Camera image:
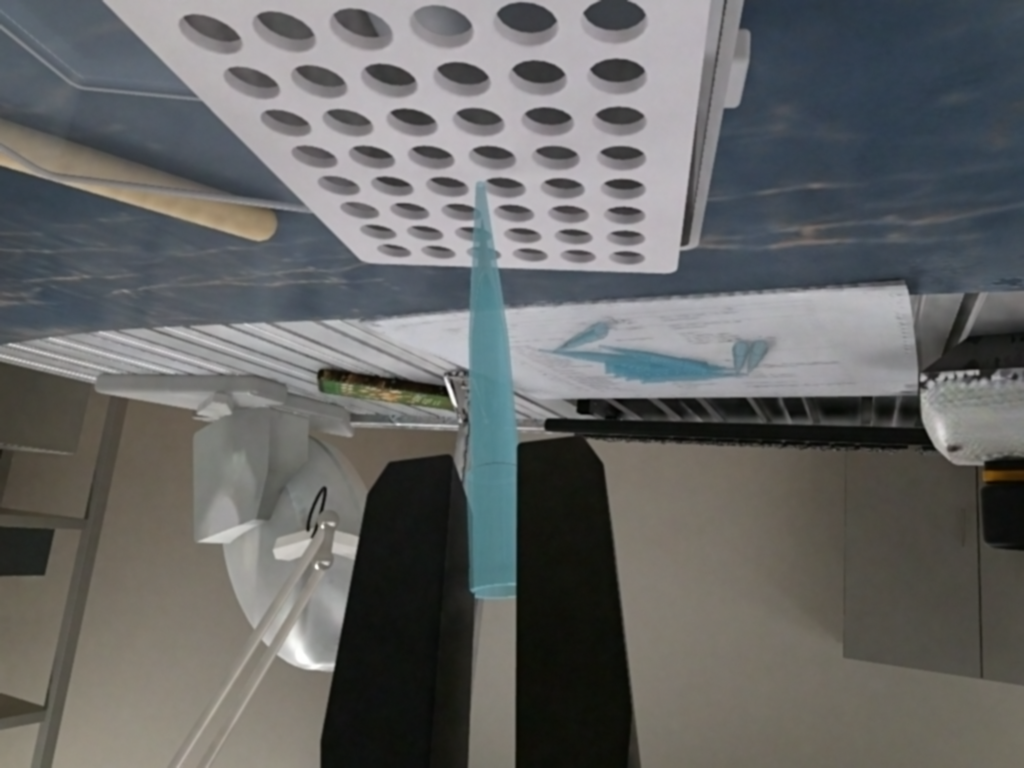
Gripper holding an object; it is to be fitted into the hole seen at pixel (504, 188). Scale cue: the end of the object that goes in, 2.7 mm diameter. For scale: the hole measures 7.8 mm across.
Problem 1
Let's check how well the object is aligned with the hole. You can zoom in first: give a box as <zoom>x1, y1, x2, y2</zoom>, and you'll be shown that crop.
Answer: <zoom>360, 90, 590, 320</zoom>
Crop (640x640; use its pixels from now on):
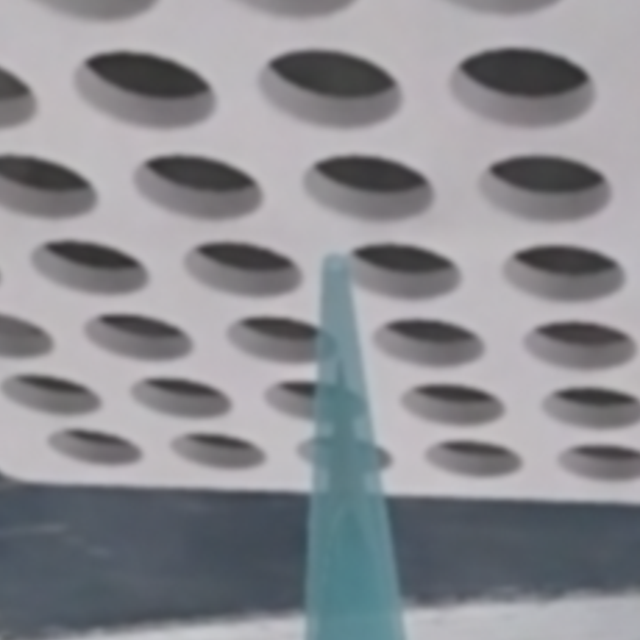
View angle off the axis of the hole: 64°

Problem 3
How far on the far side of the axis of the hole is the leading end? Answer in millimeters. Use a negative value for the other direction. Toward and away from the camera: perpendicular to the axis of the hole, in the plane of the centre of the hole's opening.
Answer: -4.3

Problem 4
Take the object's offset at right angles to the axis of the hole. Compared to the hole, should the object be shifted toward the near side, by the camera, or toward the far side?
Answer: Toward the far side, 4.3 mm.

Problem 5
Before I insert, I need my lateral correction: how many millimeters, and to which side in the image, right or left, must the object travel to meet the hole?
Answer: 4.3 mm, right
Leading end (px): [334, 262]
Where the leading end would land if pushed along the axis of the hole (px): [337, 233]
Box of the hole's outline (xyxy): [341, 244, 460, 301]
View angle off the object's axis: 48°
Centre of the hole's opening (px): [401, 273]
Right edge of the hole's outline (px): [461, 281]
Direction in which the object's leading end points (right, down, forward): [-0.06, -0.89, 0.45]
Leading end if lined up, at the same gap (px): [398, 301]

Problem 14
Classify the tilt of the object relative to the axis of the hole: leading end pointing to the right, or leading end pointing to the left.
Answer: Left

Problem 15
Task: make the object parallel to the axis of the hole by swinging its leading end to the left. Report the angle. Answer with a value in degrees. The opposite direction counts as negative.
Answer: -8

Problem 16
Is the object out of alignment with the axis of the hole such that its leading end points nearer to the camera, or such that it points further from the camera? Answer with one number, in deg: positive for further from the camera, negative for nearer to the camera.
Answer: 16
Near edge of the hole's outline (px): [405, 245]
